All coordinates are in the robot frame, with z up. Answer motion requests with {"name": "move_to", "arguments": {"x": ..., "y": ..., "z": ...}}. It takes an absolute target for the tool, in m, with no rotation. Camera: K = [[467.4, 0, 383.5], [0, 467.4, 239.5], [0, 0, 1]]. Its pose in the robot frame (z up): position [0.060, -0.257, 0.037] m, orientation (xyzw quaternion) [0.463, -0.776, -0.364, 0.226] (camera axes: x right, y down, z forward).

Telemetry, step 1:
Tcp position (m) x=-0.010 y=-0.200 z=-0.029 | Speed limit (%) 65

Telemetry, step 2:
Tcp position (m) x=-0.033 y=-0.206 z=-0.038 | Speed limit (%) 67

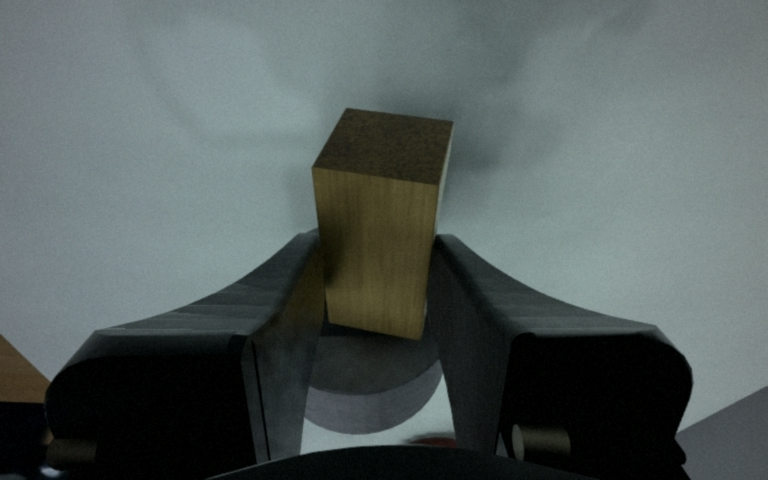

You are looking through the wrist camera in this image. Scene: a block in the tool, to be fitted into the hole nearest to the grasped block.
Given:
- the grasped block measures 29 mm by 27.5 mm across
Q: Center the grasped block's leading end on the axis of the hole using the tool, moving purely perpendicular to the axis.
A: {"name": "move_to", "arguments": {"x": -0.029, "y": -0.199, "z": -0.041}}

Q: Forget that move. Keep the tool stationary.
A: {"name": "move_to", "arguments": {"x": -0.033, "y": -0.206, "z": -0.038}}
